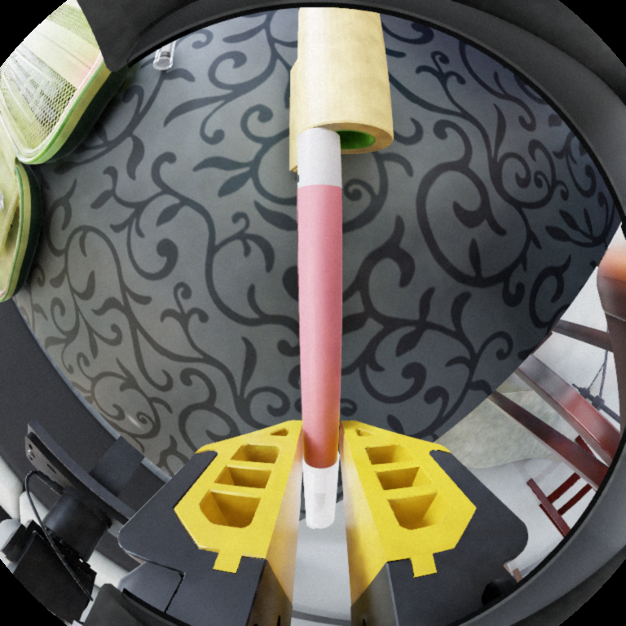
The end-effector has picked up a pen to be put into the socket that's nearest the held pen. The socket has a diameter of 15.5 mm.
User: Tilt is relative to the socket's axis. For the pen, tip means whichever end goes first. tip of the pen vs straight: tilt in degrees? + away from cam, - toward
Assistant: +1.6°

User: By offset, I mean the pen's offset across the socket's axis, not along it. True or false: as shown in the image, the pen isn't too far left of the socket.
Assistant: False

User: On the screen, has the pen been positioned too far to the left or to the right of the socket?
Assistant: It has been positioned too far to the left.

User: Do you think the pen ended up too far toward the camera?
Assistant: Yes

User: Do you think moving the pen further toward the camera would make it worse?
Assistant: Yes
